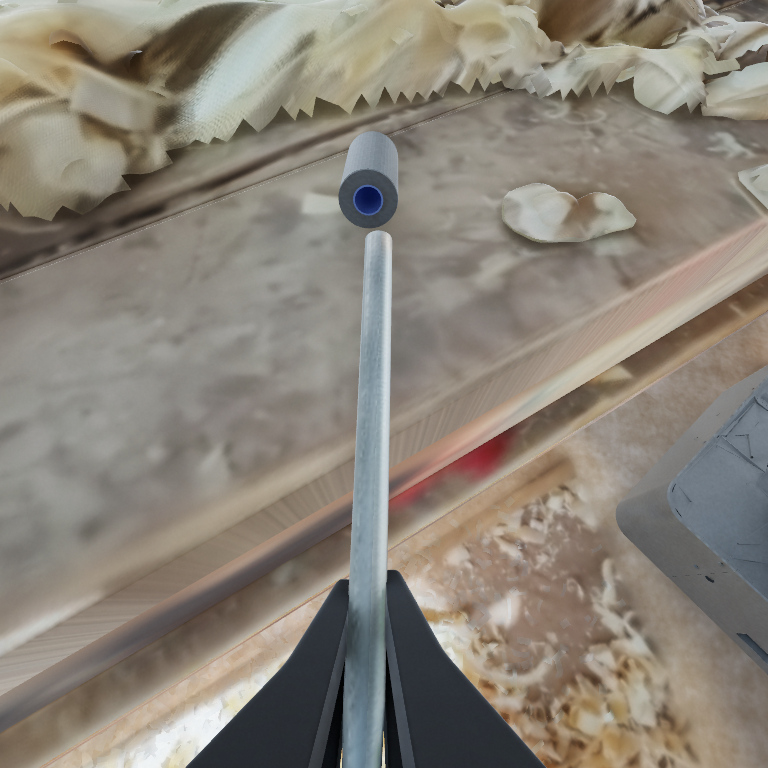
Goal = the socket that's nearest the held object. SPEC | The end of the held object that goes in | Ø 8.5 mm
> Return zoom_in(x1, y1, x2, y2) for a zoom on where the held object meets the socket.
zoom_in(290, 140, 450, 300)
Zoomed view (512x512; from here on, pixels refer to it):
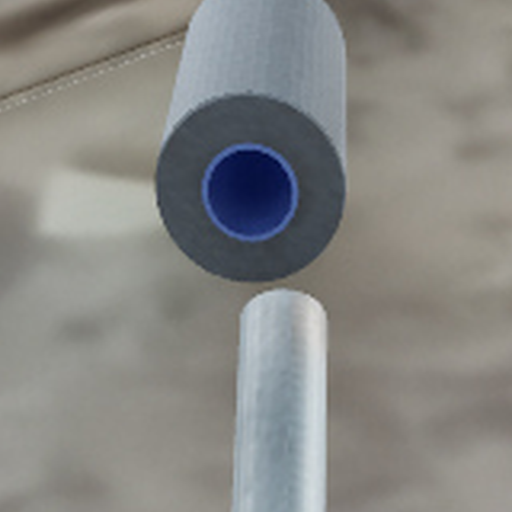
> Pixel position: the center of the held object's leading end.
(284, 315)
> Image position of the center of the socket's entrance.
(250, 193)
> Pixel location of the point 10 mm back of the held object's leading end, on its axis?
(281, 395)
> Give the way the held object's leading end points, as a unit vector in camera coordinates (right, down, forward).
[0.02, -0.90, 0.44]
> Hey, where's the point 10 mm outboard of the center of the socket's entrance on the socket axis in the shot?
(245, 233)
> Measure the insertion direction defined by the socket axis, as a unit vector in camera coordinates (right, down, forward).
[0.02, -0.71, 0.71]
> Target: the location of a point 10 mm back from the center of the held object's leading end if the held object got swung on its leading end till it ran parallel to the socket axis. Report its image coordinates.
(280, 367)
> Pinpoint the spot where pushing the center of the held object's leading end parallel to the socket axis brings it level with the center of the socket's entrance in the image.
(291, 194)
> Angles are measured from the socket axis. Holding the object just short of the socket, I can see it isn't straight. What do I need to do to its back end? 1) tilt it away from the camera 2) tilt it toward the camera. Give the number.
2
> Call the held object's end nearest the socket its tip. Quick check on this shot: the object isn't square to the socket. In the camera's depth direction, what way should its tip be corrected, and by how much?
Away from the camera, 19°
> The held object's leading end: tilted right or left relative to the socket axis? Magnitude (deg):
2 degrees left
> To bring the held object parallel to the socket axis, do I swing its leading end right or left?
Right
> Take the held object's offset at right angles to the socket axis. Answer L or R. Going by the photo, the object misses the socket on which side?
R
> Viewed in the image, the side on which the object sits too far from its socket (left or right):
Right
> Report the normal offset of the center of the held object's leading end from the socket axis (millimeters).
4.6
